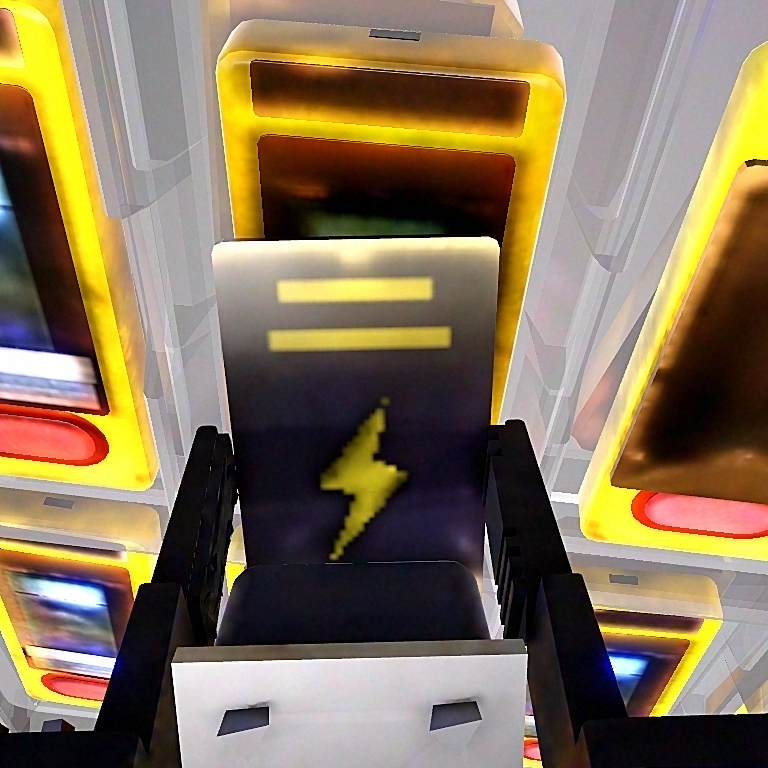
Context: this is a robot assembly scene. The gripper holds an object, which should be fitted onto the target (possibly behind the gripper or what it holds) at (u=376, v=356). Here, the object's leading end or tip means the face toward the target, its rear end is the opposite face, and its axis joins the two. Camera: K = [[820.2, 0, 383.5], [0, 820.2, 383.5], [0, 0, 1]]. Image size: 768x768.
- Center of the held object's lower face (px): [362, 459]
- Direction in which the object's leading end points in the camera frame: [-0.02, -0.45, 0.89]
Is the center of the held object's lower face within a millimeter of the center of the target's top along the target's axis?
No
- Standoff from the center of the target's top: 28.6 mm
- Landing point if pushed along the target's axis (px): [377, 357]
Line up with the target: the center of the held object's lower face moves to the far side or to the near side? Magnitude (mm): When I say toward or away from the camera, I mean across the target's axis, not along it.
Near side, 0.4 mm
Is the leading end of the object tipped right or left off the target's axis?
Left
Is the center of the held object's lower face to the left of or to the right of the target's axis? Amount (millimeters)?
Right, 0.1 mm
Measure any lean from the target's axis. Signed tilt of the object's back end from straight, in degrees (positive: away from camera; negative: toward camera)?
-19°
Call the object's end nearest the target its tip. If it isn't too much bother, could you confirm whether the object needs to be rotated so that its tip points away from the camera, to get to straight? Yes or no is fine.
No
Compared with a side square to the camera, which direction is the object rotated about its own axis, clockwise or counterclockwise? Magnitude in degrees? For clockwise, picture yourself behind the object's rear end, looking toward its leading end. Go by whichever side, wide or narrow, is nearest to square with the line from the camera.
Counterclockwise, 2°
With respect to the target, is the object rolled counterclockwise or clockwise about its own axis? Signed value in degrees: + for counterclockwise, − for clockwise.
4
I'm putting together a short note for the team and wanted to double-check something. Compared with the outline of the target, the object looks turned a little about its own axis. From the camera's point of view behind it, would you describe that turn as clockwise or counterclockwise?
Counterclockwise
